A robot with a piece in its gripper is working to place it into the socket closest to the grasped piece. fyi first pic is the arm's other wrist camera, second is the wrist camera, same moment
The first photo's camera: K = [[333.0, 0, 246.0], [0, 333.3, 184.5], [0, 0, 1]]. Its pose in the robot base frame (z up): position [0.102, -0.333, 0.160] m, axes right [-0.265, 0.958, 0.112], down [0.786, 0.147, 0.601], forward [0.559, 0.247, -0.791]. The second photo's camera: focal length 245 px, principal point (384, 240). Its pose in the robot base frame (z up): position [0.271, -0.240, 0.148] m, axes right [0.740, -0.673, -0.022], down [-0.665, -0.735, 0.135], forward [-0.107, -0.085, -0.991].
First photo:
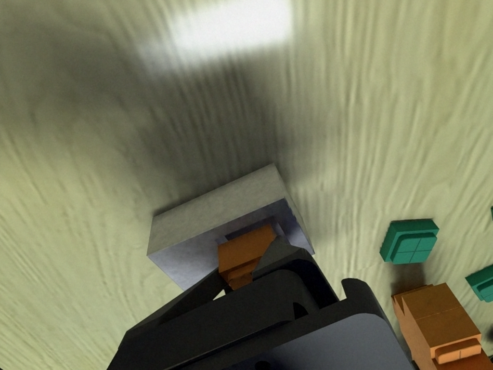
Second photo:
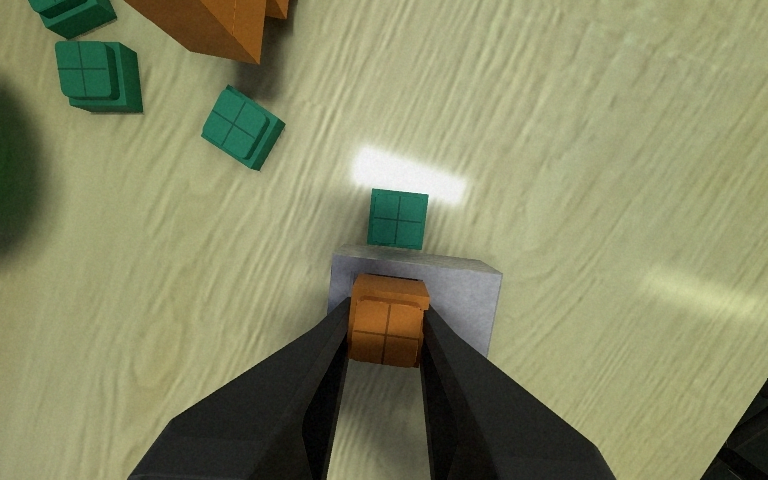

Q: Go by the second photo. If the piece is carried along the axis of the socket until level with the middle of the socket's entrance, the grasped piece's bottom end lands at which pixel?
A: (387, 307)

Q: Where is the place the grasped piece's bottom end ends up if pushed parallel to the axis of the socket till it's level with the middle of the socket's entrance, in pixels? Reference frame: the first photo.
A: (254, 249)

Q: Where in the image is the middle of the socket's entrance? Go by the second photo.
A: (382, 309)

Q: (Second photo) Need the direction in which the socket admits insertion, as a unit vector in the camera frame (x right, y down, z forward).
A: [0.02, -0.13, 0.99]

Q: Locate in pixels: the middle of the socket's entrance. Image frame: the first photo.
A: (256, 246)

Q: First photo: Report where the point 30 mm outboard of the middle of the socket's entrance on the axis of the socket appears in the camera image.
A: (264, 291)

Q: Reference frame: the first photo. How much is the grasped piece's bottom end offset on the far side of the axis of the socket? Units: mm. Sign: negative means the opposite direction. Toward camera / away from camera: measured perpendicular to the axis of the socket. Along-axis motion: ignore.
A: 2.3

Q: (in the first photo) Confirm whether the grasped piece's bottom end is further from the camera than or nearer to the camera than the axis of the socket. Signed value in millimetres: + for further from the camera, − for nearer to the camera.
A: 2.3

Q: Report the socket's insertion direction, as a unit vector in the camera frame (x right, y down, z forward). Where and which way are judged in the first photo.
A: [-0.11, -0.60, 0.79]

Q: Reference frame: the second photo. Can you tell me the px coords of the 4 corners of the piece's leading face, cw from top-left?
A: (358, 273), (424, 281), (414, 342), (351, 334)

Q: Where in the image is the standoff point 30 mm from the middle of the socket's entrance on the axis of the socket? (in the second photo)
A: (380, 343)

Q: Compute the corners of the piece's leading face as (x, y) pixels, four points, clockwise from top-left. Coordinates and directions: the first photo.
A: (217, 245), (269, 223), (290, 258), (242, 277)

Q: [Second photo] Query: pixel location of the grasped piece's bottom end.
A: (387, 308)

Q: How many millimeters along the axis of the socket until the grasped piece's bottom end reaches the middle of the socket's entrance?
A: 1.7 mm

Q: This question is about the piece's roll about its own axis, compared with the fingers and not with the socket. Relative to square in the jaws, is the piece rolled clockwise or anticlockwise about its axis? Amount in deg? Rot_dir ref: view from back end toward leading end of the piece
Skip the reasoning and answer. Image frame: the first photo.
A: 5 degrees clockwise

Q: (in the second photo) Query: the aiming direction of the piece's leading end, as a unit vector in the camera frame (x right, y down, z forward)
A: [0.03, -0.16, 0.99]

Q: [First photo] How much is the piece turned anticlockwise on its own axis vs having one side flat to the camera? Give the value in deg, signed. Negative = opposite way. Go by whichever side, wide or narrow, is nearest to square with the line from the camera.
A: 18

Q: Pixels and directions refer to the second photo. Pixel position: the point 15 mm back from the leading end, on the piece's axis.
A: (386, 323)

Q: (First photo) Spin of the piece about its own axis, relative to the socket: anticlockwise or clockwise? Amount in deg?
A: 0 degrees

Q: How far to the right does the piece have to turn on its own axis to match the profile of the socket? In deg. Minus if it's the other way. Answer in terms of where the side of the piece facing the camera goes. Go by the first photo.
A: 0

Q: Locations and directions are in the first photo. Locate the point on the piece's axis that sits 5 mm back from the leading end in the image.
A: (256, 258)

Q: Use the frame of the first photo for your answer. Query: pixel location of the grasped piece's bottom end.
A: (255, 252)

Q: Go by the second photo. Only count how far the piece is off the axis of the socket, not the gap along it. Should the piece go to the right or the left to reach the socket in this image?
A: The left

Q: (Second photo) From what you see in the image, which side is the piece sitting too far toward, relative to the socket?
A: The right

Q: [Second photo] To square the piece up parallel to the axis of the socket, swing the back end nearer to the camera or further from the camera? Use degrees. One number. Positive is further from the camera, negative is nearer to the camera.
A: -2

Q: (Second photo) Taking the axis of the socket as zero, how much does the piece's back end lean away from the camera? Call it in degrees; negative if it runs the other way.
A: 2
